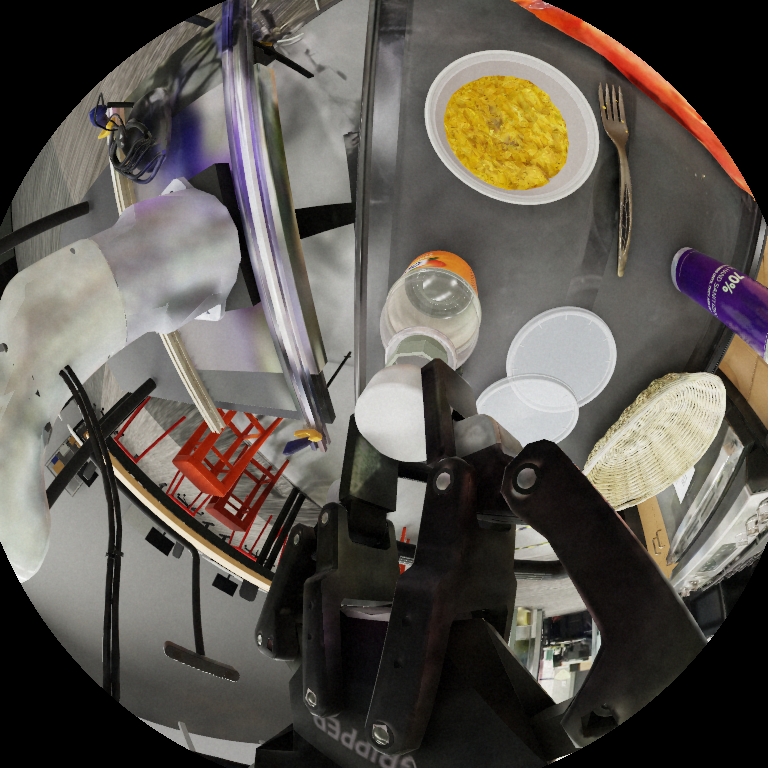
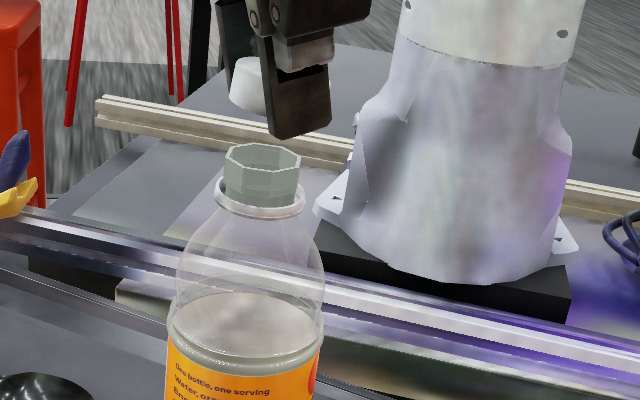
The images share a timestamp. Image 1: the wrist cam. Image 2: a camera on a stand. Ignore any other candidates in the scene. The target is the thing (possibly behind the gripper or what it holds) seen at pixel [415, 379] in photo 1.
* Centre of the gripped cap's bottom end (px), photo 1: (410, 404)
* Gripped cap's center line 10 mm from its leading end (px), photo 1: (402, 420)
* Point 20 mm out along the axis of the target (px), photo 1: (407, 409)
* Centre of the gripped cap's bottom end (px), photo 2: (276, 107)
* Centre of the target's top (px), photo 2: (263, 156)
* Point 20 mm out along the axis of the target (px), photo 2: (269, 105)
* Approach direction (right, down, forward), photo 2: [-0.13, 0.90, 0.41]
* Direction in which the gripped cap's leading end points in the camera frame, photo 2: [-0.24, 0.91, 0.33]
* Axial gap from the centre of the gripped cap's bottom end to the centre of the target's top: 20.3 mm
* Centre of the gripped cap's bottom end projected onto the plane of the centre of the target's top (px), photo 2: (270, 159)
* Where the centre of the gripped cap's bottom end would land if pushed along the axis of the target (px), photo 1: (418, 374)

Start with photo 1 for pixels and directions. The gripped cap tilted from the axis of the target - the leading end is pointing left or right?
Right

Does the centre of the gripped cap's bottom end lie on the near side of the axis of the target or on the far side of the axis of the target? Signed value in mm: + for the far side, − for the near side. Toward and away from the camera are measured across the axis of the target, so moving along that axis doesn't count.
-3.2

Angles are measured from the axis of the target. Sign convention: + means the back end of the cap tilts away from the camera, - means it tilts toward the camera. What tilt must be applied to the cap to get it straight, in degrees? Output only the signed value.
+4

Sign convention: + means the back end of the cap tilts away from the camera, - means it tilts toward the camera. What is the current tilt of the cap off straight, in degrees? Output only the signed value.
-4
